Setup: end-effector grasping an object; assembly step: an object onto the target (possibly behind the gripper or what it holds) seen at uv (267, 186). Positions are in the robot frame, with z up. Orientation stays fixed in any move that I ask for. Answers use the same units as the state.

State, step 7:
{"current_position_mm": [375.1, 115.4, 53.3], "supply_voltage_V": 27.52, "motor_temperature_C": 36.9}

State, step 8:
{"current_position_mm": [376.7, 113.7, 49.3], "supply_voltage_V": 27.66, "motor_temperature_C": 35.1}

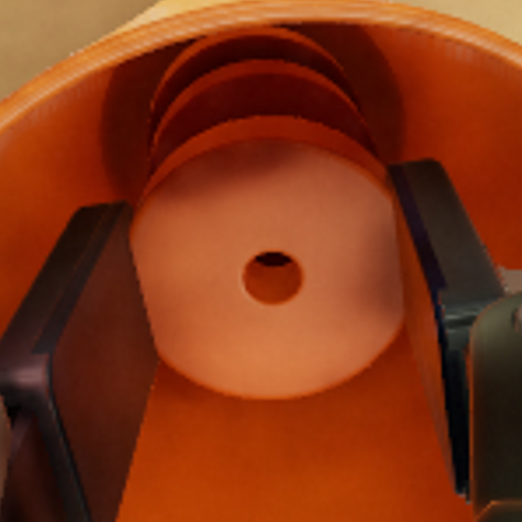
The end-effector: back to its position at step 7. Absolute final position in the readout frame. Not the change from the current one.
[375.1, 115.4, 53.3]
